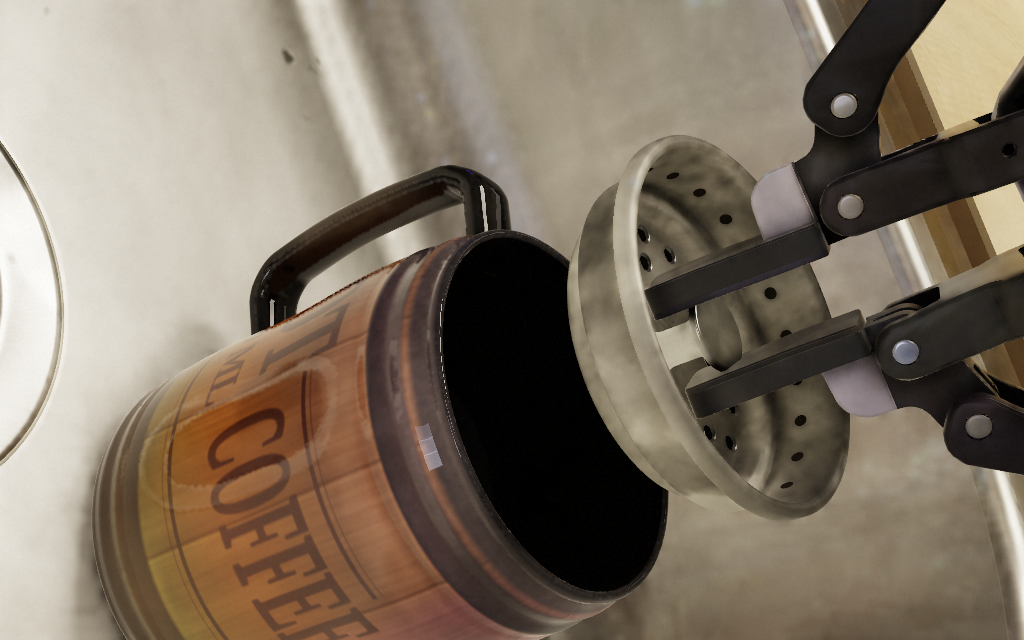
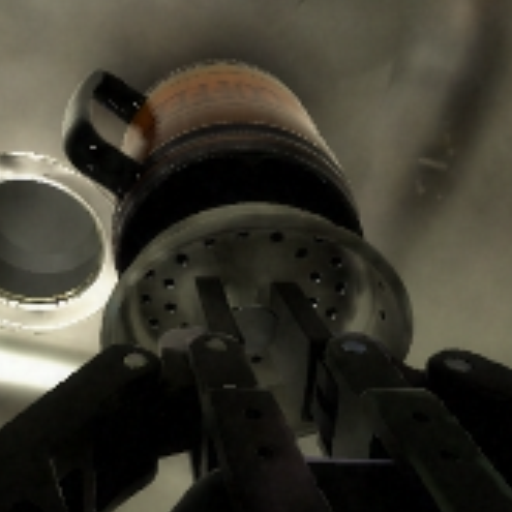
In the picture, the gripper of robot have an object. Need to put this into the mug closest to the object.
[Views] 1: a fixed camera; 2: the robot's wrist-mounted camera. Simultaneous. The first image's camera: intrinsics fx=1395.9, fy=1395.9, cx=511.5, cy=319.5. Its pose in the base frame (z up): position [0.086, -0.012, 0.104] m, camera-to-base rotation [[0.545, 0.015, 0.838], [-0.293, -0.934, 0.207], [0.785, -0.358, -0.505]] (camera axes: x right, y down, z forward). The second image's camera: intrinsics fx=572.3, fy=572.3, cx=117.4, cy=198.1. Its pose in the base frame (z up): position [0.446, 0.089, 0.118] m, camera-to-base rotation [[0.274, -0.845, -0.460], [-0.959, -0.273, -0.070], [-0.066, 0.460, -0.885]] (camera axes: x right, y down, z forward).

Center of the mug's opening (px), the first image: (563, 408)
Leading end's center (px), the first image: (654, 355)
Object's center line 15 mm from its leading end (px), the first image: (713, 332)
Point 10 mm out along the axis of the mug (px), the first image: (601, 393)
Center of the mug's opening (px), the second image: (238, 265)
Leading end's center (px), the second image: (240, 291)
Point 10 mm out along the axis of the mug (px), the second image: (242, 283)
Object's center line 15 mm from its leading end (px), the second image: (247, 326)
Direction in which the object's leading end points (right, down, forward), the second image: [0.05, -0.52, 0.85]
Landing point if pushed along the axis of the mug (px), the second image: (232, 251)
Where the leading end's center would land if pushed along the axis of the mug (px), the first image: (569, 390)

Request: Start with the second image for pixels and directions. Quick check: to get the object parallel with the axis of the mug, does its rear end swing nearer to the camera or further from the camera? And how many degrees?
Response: 4.2 degrees nearer

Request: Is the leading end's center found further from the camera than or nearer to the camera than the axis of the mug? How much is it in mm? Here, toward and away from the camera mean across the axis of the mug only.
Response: 6.3 mm nearer

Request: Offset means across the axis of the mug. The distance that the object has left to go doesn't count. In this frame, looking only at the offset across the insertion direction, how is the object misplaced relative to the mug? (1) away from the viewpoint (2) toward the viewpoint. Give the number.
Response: 2

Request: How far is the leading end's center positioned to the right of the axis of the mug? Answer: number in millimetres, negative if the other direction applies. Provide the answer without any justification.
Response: -1.0

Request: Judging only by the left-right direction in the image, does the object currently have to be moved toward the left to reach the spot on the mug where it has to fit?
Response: No

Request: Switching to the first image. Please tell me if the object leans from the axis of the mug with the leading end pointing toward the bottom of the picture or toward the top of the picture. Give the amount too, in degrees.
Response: 1.5 degrees up
